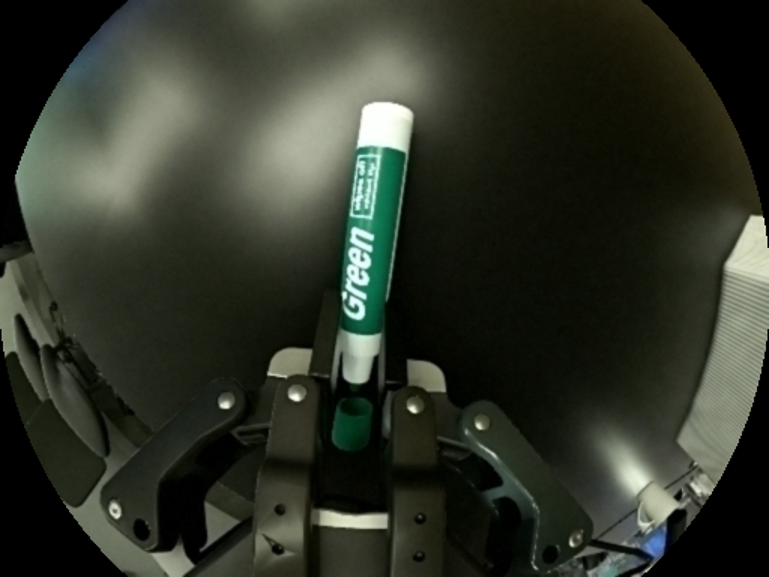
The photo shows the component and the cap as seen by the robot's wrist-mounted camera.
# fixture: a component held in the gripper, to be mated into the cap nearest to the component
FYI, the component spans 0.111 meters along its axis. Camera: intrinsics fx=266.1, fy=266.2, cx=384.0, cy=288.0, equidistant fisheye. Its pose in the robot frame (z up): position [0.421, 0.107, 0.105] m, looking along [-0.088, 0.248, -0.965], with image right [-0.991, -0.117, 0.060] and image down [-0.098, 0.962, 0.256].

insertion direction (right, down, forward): [-0.12, 0.96, 0.25]
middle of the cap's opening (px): [355, 406]
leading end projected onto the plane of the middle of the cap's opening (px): [353, 406]
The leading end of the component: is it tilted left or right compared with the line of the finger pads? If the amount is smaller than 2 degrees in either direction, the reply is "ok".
ok
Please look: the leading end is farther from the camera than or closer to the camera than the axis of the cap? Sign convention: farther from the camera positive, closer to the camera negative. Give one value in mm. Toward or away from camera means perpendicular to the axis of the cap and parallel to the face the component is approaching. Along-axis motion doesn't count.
-0.6
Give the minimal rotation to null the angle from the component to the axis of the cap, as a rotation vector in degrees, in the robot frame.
[0, 0, 1]
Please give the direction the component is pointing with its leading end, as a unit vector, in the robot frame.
[0.01, 1.00, 0.01]
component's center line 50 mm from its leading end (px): [366, 276]
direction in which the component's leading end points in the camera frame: [-0.13, 0.96, 0.24]
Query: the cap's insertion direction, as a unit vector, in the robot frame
[0.00, 1.00, 0.00]
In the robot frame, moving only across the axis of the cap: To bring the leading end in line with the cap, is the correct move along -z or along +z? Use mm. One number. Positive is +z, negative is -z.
-0.6
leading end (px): [354, 390]
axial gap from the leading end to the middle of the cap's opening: 9.7 mm
